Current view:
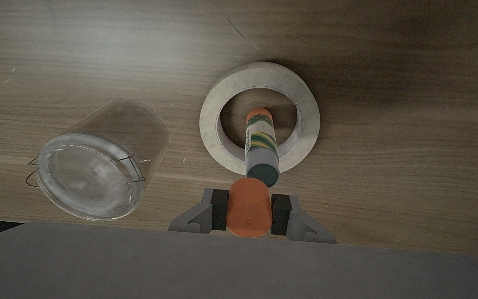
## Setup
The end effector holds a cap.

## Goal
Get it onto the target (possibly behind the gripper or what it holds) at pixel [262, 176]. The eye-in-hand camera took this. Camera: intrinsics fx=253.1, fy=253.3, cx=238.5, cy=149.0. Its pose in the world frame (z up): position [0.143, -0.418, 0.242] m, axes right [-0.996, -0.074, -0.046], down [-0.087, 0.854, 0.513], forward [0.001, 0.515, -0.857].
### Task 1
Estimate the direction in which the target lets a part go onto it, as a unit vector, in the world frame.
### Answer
[0.00, 0.00, -1.00]
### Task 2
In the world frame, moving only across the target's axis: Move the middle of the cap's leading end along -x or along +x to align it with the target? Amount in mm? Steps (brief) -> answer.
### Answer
Move right ≈ 9.6 mm, along [-0.99, -0.12, 0.00]
Move to the far side ≈ 0.7 mm, along [-0.12, 0.99, 0.00]
x: 9.6 × -0.99 + 0.7 × -0.12 = -9.6 mm
Answer: 9.6 mm -x
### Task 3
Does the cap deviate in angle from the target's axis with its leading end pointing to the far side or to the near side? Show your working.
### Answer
Leading end at [248, 194]
20 mm back along its center line: [248, 216]
If it were straight, that would be at [248, 218]
The difference has a component of 1.6 px to the near side
At about 1.27 px/mm, that's 1.6 / 1.27 = 1.3 mm
Its rear end leans asin(1.3 / 20) = 4° that way, so its leading end points to the far side
Answer: far side
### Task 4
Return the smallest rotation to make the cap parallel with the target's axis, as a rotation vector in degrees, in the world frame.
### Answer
[-4, 0, 0]
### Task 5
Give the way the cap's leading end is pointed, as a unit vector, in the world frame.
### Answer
[0.00, 0.06, -1.00]
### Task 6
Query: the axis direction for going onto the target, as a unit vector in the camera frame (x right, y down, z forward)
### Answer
[0.05, -0.51, 0.86]
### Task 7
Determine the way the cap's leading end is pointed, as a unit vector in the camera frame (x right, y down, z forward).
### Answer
[0.04, -0.46, 0.89]
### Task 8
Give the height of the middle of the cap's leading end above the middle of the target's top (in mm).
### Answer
20.0
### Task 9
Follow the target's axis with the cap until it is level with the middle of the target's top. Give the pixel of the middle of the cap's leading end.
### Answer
[249, 176]
